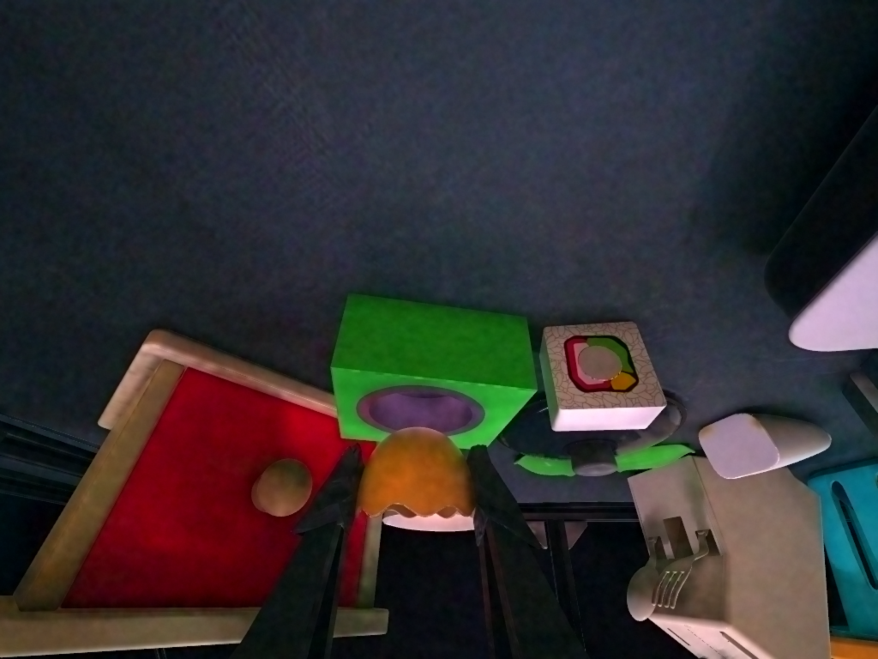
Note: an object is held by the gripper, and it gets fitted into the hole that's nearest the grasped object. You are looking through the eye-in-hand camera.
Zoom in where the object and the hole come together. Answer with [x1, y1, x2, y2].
[300, 310, 550, 560]
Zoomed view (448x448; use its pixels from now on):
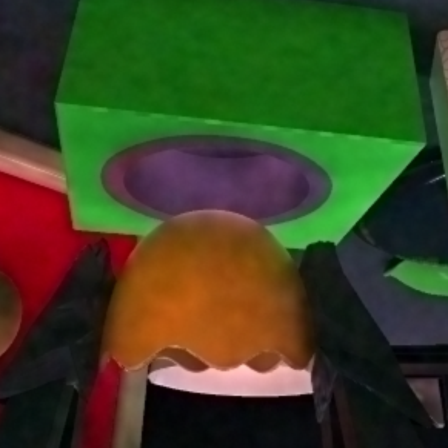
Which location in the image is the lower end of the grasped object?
(212, 212)
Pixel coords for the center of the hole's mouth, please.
(216, 188)
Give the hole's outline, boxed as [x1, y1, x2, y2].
[123, 146, 309, 221]
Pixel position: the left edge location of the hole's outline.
(123, 183)
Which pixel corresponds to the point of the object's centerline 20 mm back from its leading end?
(208, 311)
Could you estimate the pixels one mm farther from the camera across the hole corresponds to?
1.7
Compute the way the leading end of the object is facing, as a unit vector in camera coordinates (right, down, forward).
[0.01, -0.87, 0.49]
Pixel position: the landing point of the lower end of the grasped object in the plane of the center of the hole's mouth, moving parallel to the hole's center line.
(214, 183)
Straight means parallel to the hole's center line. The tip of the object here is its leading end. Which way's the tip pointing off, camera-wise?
Toward the camera.
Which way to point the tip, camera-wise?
Away from the camera.
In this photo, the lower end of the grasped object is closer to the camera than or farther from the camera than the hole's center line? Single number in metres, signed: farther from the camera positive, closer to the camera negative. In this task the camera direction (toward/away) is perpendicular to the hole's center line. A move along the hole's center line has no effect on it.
-0.003
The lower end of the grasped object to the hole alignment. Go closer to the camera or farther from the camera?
Farther
